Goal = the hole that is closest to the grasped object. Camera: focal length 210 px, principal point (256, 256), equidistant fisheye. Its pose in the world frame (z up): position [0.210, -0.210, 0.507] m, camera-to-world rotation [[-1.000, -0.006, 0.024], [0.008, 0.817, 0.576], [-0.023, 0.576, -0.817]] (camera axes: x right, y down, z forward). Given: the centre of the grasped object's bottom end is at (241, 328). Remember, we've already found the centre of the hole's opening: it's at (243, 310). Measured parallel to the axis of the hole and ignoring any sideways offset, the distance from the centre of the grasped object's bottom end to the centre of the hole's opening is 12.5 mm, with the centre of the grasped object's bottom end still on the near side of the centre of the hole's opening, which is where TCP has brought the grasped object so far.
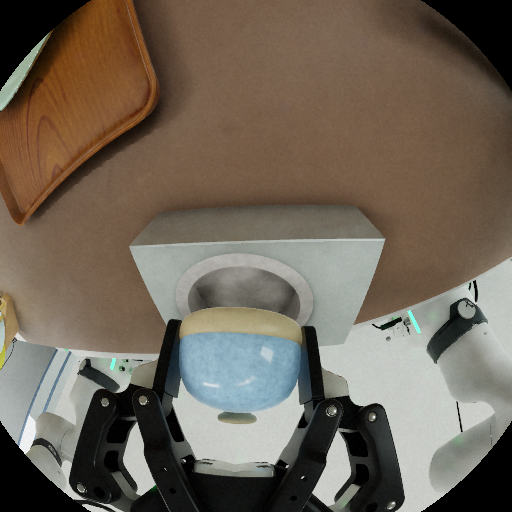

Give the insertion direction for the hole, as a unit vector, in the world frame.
[0.00, 0.00, -1.00]
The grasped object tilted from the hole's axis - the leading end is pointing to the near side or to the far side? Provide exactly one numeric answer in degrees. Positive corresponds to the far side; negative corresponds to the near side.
-17
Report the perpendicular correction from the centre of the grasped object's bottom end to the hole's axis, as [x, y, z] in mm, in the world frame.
[-0.4, -0.1, 0.0]
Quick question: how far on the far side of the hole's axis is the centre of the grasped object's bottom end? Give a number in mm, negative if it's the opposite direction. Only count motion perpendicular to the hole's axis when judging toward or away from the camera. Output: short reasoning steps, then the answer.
Leading end at (241, 328), hole at (243, 310)
Gap along the axis ≈ 12.5 mm
Pushed straight in, it lands at (242, 311)
Its miss has a component of 0.2 px to the far side
Scale that way ≈ 1.08 px/mm
Offset = 0.2 / 1.08 = 0.2 mm
=> 0.2
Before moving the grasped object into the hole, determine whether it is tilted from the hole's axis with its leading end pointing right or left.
left
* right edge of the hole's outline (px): (298, 314)
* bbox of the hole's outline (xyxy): [187, 266, 300, 340]
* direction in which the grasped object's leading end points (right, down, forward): [0.02, -0.79, 0.61]
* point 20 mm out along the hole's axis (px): (241, 339)
